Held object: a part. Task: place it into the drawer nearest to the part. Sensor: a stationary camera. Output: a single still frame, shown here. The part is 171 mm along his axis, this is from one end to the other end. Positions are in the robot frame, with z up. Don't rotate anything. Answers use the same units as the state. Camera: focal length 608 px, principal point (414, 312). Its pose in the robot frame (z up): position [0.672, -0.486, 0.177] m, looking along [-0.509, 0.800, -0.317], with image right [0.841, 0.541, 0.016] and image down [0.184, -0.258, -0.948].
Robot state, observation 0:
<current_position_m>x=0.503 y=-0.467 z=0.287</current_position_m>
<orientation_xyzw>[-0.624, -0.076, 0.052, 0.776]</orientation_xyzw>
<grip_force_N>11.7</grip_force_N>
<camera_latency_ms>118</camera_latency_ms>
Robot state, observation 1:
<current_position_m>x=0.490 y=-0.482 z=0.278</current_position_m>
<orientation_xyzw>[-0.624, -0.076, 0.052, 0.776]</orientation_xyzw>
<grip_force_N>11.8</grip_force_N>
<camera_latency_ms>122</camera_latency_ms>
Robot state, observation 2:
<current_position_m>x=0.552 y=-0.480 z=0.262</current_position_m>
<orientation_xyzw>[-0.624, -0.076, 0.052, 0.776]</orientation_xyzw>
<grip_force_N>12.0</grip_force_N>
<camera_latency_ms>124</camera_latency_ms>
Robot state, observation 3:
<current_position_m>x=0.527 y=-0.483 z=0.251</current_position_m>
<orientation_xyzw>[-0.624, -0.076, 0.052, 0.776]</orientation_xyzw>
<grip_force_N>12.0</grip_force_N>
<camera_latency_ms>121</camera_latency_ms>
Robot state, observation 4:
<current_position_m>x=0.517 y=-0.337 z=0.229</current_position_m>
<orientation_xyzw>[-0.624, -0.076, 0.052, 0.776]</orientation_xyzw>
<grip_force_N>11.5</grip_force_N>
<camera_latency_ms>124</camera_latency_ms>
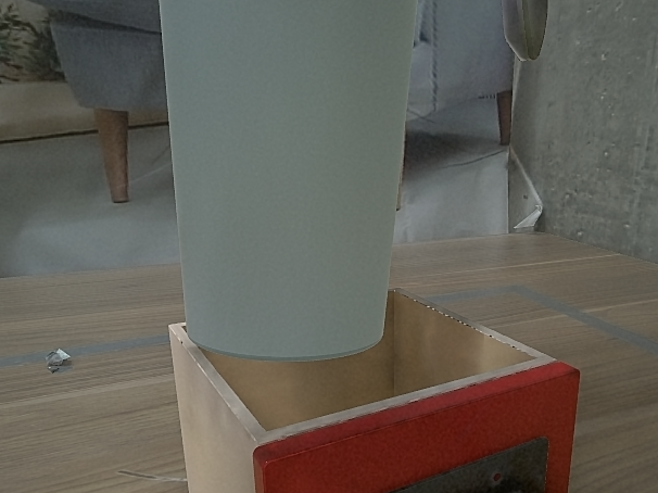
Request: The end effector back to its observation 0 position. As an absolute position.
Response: x=0.503 y=-0.467 z=0.287

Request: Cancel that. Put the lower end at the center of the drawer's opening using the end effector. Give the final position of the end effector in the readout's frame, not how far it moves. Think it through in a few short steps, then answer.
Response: Now at x=0.517 y=-0.337 z=0.229
Move by x=0.016 y=0.017 z=-0.005
x: 0.517 + 0.016 = 0.533
y: -0.337 + 0.017 = -0.320
z: 0.229 - 0.005 = 0.224
Final answer: x=0.533 y=-0.320 z=0.224

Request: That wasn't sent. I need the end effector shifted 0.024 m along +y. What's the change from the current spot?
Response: x=0.000 y=0.024 z=0.000
